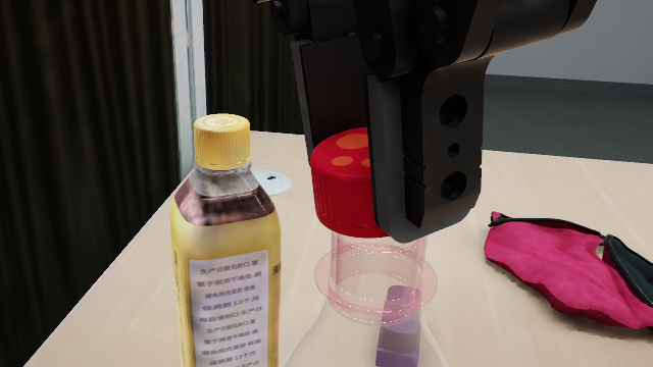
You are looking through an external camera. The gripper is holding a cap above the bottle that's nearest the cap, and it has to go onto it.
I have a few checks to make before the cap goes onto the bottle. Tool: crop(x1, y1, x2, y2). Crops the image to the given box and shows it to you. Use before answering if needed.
crop(300, 110, 490, 300)
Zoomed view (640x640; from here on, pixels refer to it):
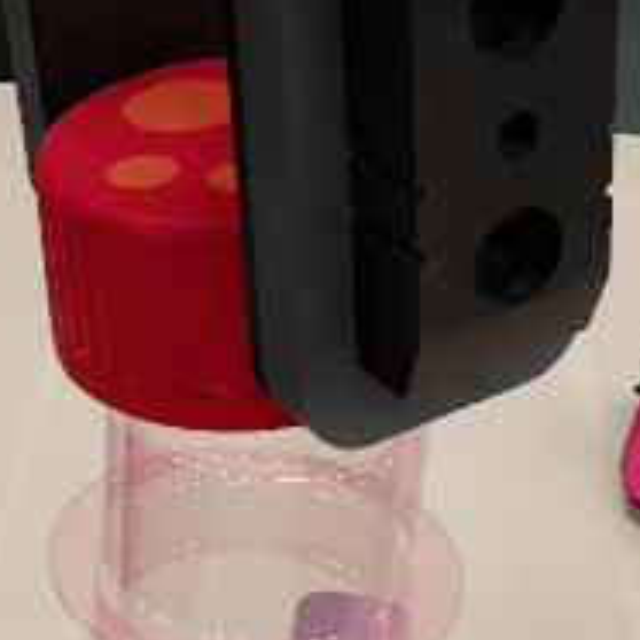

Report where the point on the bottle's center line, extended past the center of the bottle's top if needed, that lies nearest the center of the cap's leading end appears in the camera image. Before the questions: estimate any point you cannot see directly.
[275, 317]

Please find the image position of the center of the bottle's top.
[268, 393]

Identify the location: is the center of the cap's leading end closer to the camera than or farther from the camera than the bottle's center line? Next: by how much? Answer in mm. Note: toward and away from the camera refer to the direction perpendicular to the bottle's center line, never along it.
closer, 1.2 mm

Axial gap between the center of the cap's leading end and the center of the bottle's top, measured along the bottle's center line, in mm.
6.6 mm

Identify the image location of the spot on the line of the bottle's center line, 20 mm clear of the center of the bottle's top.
[292, 150]

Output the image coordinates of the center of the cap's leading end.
[248, 321]

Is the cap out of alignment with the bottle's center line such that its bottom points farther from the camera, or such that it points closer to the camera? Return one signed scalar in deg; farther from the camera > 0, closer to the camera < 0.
5

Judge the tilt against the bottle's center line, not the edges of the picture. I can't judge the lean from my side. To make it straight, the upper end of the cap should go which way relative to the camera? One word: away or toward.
away

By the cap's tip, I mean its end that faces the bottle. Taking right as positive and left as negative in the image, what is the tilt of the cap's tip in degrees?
8°

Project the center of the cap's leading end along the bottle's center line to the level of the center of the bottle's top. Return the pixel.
[241, 398]
